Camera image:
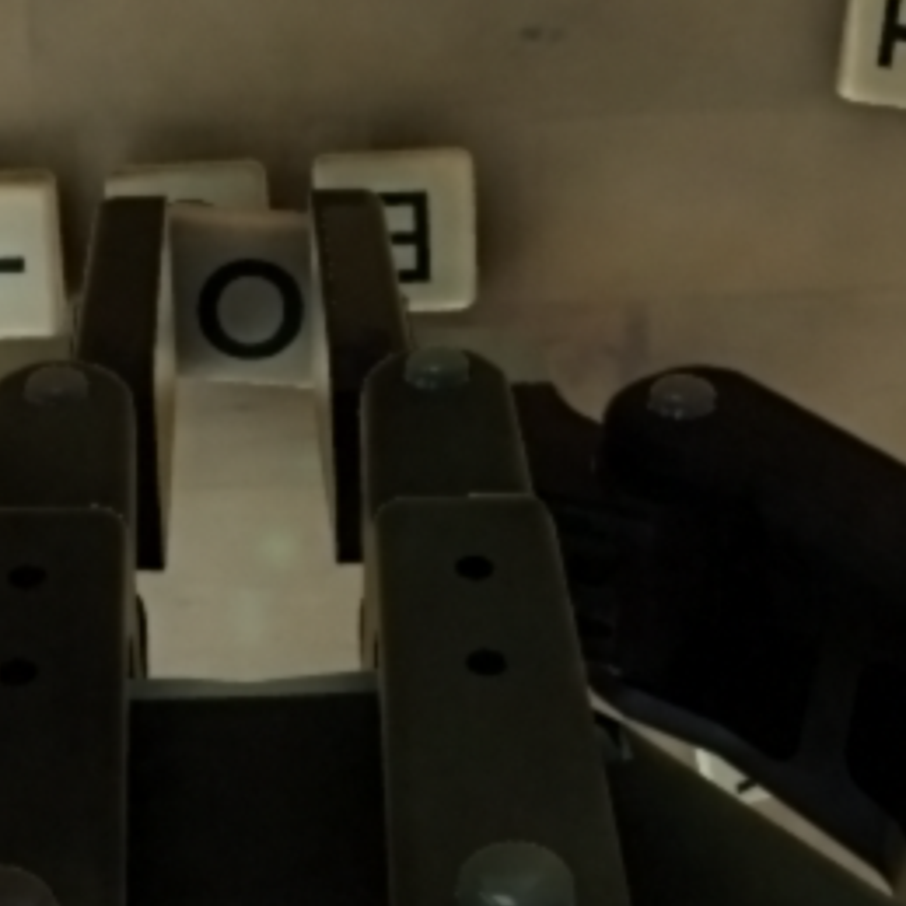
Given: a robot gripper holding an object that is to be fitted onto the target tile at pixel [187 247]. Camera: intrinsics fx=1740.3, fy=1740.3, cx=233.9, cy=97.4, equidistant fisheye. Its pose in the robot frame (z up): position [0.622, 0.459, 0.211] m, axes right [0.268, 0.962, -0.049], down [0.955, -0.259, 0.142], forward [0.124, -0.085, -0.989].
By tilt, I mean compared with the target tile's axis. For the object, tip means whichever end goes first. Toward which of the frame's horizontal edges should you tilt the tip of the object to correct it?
Toward the bottom edge
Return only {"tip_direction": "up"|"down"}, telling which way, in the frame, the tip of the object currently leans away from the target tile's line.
{"tip_direction": "up"}
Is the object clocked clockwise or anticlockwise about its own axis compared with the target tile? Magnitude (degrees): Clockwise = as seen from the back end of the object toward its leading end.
8° clockwise
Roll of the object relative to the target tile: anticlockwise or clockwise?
Clockwise
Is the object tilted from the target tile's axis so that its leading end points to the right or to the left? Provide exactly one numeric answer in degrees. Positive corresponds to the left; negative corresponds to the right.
+1
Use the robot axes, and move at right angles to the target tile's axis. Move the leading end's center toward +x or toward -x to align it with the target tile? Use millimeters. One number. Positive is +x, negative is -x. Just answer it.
-1.2
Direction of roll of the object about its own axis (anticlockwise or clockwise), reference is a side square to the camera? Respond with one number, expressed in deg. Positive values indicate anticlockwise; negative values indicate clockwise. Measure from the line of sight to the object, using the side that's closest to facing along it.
-1
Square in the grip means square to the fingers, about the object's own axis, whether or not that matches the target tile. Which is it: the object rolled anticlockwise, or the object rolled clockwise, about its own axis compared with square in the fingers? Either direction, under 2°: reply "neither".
Clockwise
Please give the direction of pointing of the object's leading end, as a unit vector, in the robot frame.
[-0.23, 0.05, -0.97]
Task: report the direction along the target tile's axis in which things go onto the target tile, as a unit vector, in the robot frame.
[0.00, 0.00, -1.00]
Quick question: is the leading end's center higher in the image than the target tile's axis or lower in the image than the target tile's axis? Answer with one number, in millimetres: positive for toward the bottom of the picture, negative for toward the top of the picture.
-1.1
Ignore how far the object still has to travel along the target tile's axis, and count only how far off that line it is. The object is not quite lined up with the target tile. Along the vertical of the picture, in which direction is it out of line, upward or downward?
Upward
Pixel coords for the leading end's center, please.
(249, 288)
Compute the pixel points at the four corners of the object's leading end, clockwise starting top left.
(164, 199), (347, 214), (330, 372), (154, 358)
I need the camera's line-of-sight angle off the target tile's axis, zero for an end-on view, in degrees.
14
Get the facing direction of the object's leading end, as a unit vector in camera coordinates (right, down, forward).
[0.03, -0.37, 0.93]
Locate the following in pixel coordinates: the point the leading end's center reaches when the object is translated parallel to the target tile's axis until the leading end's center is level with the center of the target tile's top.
(257, 239)
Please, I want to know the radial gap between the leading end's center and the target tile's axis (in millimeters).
8.3
